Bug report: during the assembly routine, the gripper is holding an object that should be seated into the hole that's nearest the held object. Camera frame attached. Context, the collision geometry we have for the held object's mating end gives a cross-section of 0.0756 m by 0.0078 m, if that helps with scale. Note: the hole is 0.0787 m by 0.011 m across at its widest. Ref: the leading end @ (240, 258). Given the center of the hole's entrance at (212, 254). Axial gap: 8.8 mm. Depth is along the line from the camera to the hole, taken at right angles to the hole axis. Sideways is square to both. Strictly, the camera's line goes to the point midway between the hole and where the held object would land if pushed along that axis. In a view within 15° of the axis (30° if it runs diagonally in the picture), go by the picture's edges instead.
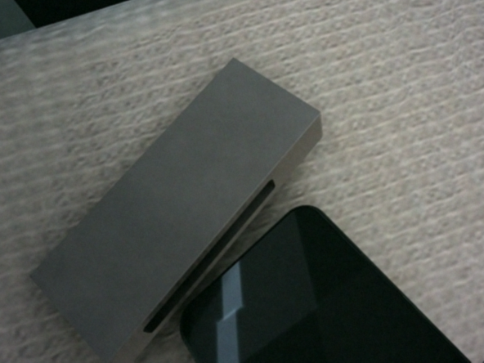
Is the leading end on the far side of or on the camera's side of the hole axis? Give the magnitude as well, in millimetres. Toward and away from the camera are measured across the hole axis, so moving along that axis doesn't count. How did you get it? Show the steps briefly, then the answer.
Leading end at (240, 258), hole at (212, 254)
Gap along the axis ≈ 8.8 mm
Pushed straight in, it lands at (225, 245)
Its miss has a component of 4.4 px away from the camera
Scale that way ≈ 0.81 px/mm
Offset = 4.4 / 0.81 = 5.4 mm
Answer: Far side, 5.4 mm
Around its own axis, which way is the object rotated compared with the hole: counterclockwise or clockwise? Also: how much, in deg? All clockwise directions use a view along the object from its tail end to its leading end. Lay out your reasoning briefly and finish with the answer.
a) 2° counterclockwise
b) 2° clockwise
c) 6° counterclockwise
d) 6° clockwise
Across its leading end, its midline runs from (183, 312) to (298, 205)
Matched to the hole, that would run from (179, 310) to (300, 208)
So it's rolled about 6° counterclockwise
Answer: c
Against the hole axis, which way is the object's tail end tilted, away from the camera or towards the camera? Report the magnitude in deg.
Towards, 11°
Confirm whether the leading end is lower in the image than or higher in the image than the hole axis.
Higher
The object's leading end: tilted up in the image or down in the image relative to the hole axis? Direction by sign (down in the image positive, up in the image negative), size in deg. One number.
-11
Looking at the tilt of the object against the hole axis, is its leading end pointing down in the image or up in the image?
Up
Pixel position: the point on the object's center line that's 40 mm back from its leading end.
(300, 337)
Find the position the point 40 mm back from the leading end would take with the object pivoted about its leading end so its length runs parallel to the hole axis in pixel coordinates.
(318, 324)
